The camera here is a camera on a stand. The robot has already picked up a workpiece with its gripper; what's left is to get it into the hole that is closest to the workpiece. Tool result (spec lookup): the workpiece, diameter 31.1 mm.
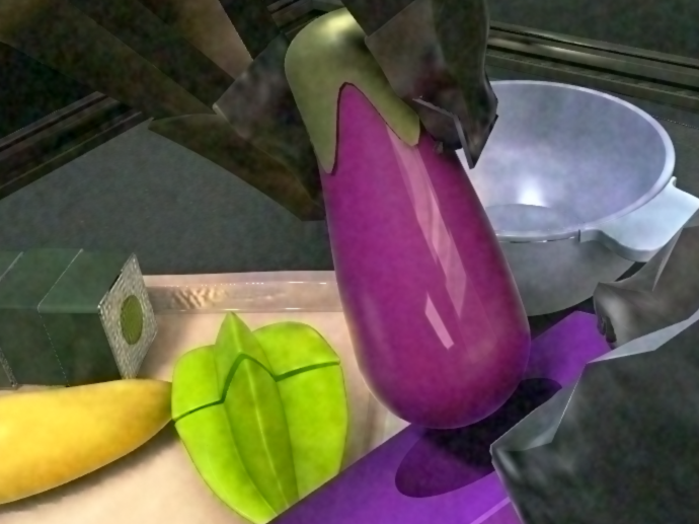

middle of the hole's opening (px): (477, 434)
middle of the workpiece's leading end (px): (468, 422)
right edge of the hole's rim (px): (559, 383)
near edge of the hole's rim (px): (498, 468)
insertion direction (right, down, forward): [0.50, 0.83, 0.23]
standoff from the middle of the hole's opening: 2.7 mm
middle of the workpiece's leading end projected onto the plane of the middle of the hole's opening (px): (475, 434)
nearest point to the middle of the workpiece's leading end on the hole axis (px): (470, 422)
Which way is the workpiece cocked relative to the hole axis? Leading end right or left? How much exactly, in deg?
14 degrees left
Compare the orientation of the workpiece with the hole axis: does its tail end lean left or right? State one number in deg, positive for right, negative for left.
14
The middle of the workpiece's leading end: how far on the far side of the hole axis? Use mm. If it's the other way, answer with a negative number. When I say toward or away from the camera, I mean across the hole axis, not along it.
0.4
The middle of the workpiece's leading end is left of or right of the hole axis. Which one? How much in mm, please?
0.4 mm left
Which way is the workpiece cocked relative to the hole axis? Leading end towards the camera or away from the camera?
towards
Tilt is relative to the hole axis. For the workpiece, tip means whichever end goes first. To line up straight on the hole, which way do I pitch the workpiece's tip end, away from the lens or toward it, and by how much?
Away from the lens, 6°
